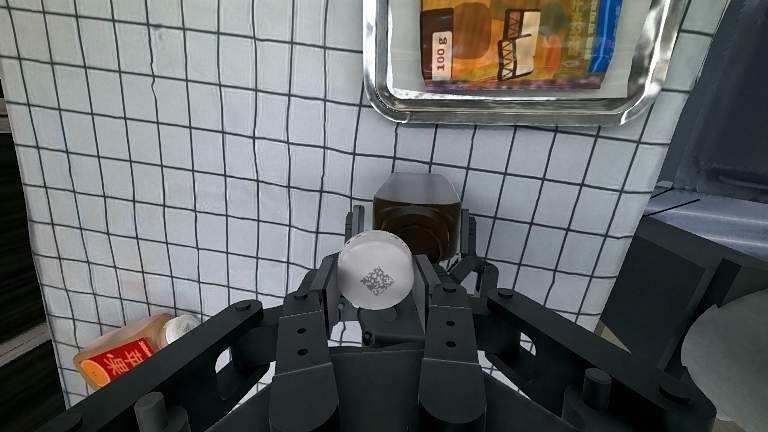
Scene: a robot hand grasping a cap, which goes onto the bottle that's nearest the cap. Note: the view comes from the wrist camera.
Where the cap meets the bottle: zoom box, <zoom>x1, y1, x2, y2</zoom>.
<zoom>290, 190, 510, 410</zoom>
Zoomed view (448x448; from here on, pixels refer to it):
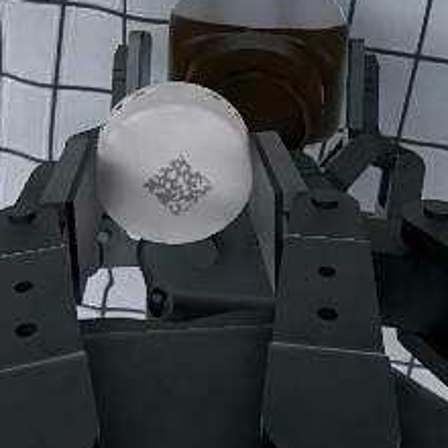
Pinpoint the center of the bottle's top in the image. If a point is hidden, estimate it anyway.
(253, 127)
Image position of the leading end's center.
(173, 151)
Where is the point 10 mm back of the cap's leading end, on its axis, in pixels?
(174, 172)
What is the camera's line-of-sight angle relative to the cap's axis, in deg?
29 degrees
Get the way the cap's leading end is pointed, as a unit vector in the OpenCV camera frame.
[-0.04, -0.35, 0.94]
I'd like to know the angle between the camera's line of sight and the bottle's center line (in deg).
23 degrees
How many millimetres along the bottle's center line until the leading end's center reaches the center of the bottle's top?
23.7 mm
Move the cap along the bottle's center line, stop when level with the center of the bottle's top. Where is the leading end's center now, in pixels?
(184, 116)
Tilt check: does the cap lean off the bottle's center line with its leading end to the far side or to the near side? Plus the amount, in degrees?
Near side, 3 degrees
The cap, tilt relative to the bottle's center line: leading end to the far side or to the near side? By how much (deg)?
Near side, 3 degrees
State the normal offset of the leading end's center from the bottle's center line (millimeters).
19.9 mm
